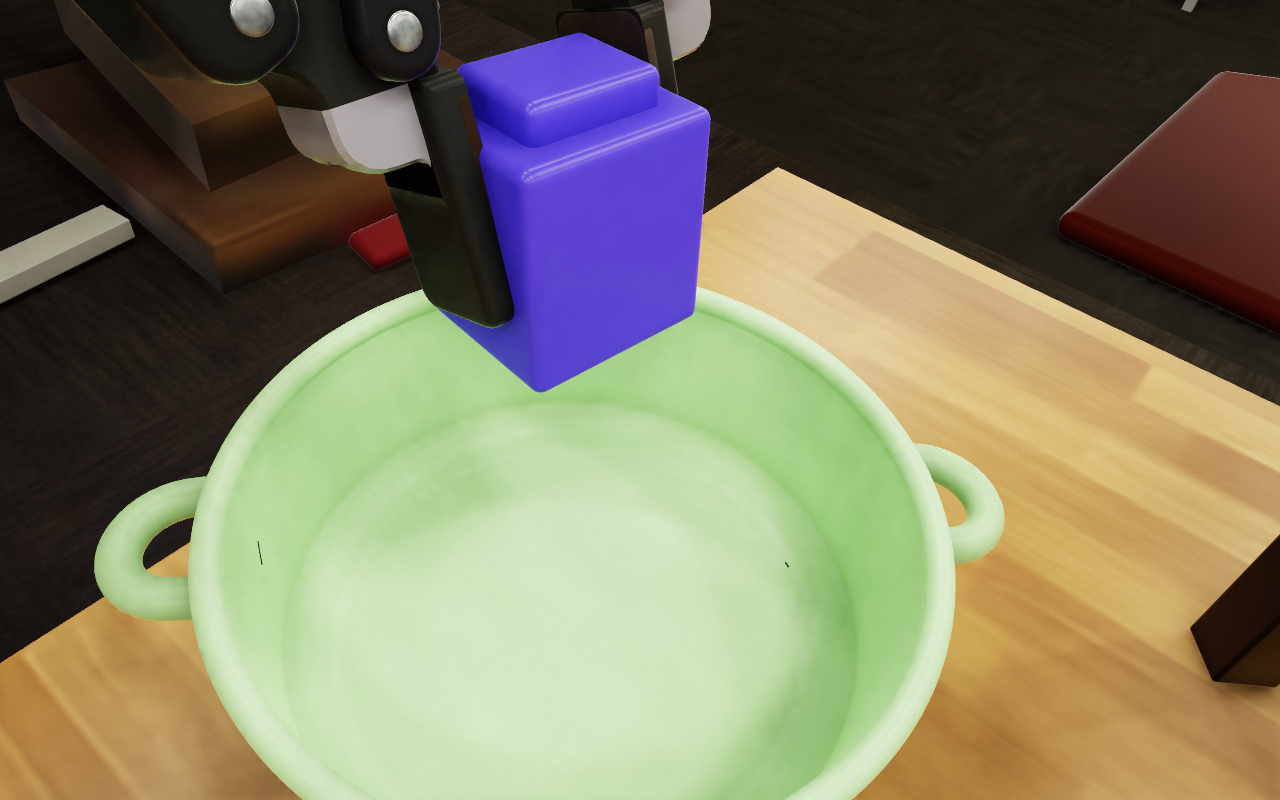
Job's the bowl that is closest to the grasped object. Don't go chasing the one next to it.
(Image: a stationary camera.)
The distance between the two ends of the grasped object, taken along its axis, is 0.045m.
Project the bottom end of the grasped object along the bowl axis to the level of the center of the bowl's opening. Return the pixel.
(558, 469)
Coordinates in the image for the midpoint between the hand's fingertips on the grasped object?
(567, 266)
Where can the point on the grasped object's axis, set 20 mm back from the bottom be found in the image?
(562, 216)
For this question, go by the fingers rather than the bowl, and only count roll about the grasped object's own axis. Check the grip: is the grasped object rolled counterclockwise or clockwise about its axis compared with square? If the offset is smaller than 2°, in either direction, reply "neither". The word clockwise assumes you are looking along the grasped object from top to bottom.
clockwise
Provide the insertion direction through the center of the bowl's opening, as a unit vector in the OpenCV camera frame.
[-0.09, 0.71, 0.70]
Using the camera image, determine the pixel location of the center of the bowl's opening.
(587, 486)
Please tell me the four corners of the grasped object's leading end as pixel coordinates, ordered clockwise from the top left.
(433, 310), (588, 244), (698, 317), (538, 400)
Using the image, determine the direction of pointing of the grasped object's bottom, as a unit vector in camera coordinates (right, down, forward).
[-0.03, 0.75, 0.66]
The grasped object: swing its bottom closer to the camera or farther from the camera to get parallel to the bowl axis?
farther
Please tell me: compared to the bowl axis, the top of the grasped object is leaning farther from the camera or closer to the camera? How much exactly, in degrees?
3.1° farther
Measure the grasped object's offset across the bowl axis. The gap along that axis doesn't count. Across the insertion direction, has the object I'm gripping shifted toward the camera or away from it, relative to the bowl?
It has shifted away from the camera.
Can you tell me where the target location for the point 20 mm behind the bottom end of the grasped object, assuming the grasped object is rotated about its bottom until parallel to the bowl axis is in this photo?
(570, 220)
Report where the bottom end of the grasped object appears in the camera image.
(566, 314)
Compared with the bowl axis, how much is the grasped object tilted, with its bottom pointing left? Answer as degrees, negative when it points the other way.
-3.9
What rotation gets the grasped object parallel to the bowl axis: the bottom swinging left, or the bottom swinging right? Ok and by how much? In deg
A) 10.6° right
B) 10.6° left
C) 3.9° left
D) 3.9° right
C
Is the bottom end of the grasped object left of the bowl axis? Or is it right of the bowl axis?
left
